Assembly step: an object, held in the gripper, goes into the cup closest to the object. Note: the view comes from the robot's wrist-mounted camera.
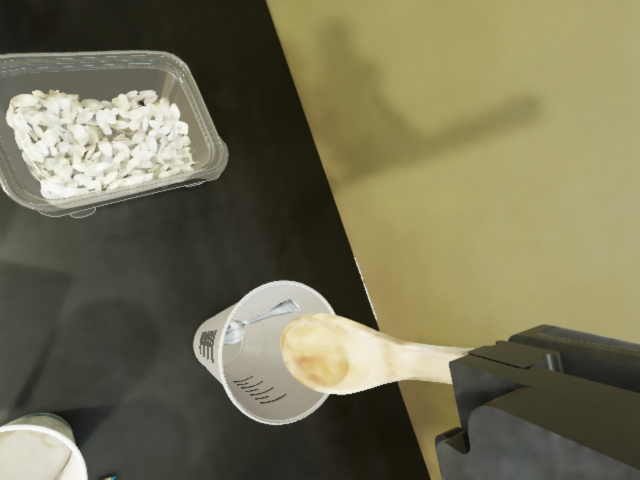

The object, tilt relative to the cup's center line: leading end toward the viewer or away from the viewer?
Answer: toward
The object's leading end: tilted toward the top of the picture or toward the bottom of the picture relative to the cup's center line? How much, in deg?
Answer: 0°
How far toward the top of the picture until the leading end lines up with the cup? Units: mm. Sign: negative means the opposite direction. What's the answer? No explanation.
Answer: 1.2
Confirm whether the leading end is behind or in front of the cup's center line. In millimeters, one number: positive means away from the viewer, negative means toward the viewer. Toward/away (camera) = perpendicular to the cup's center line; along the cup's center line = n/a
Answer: -7.6
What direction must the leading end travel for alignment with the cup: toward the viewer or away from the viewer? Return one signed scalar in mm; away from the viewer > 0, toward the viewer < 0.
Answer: 7.6
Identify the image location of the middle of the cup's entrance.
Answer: (287, 348)
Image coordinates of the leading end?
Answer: (284, 350)
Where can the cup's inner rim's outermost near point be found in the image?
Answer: (223, 341)
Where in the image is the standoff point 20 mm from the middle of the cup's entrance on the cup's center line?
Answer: (300, 350)
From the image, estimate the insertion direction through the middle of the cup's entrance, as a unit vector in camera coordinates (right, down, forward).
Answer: [-0.52, 0.21, 0.83]
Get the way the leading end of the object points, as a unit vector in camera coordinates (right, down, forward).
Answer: [-0.63, 0.17, 0.76]
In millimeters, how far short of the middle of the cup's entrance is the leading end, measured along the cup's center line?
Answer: 11.2 mm
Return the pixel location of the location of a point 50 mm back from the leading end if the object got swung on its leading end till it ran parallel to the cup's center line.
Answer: (323, 355)
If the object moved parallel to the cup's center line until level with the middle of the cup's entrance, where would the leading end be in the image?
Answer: (277, 349)
